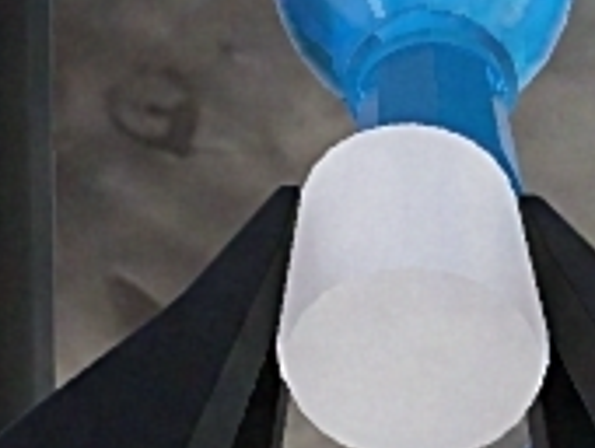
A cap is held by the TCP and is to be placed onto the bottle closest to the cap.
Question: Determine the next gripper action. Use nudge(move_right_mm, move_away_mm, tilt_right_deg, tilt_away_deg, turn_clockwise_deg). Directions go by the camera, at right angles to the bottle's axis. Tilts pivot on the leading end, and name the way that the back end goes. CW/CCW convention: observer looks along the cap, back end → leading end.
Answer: nudge(4.7, 3.2, 0, 6, 0)

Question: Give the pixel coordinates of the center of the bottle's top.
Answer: (438, 192)

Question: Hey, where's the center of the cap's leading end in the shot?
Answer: (407, 217)

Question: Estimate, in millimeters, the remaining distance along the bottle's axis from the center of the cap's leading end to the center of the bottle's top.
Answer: 8 mm

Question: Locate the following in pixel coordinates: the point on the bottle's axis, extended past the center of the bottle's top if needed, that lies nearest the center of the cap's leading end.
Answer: (441, 233)

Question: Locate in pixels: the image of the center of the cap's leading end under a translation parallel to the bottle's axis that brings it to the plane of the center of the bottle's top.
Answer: (406, 177)
